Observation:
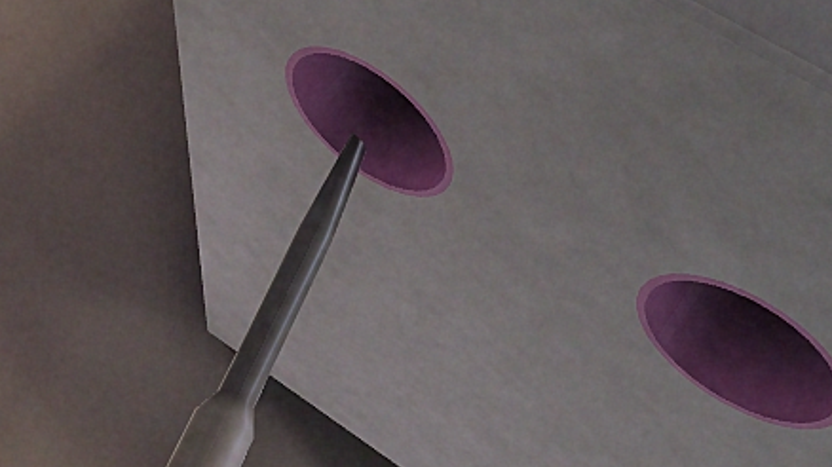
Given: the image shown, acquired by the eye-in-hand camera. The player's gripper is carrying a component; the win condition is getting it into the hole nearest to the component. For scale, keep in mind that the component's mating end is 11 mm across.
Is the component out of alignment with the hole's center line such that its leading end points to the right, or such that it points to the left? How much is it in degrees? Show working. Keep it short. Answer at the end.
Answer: Leading end at [359, 141]
20 mm back along its center line: [220, 431]
If it were straight, that would be at [150, 387]
The difference has a component of 81.1 px to the right
At about 18.22 px/mm, that's 81.1 / 18.22 = 4.5 mm
Its back end leans asin(4.5 / 20) = 13° that way, so its leading end points to the left
Answer: Left, 13 degrees

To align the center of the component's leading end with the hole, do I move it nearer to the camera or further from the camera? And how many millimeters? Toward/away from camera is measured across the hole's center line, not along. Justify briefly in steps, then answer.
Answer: Leading end at [359, 141], hole at [367, 123]
Gap along the axis ≈ 2.1 mm
Pushed straight in, it lands at [379, 118]
Its miss has a component of 12.0 px nearer to the camera
Scale that way ≈ 7.47 px/mm
Offset = 12.0 / 7.47 = 1.6 mm
Answer: Further, 1.6 mm

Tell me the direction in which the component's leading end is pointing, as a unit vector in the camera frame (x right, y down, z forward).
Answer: [0.41, -0.78, 0.47]
